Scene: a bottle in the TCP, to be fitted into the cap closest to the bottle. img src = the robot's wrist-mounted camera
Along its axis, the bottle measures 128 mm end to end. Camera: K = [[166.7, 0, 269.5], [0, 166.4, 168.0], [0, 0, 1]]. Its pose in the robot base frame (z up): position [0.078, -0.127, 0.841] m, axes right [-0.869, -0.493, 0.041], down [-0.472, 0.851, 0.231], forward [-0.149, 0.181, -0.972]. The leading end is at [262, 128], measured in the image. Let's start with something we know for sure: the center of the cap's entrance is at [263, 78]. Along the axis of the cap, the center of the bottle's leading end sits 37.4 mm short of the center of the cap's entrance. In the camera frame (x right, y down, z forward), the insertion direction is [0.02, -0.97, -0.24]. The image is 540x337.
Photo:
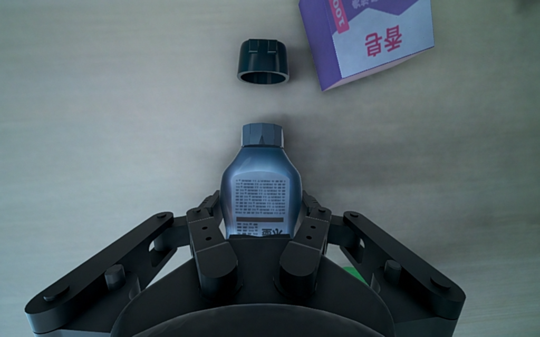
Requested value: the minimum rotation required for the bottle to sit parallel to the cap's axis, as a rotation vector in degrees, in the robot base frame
[-14, -7, 1]
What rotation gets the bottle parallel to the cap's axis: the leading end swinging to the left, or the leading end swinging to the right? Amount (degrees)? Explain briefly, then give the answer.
Leading end at [262, 128]
50 mm back along its center line: [261, 188]
If it were straight, that would be at [262, 184]
The difference has a component of 0.6 px to the left
At about 1.15 px/mm, that's 0.6 / 1.15 = 0.5 mm
Its tail end leans asin(0.5 / 50) = 1° that way, so its leading end points to the right
Answer: Left, 1°
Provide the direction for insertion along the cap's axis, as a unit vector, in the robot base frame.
[0.48, -0.88, 0.01]
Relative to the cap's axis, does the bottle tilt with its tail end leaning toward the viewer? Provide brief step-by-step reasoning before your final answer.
If it were straight, the bottle would be seen about 91° from end-on
It's seen about 75° from end-on
Its tail end leans 91 - 75 = 16° toward the viewer, so its leading end points away from the viewer
Answer: Yes
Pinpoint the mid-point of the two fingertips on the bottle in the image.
[261, 200]
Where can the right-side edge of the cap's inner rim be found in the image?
[285, 79]
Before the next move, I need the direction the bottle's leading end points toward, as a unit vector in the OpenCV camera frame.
[0.02, -1.00, 0.02]
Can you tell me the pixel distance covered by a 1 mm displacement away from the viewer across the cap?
0.4
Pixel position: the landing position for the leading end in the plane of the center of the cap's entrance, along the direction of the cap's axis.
[263, 79]
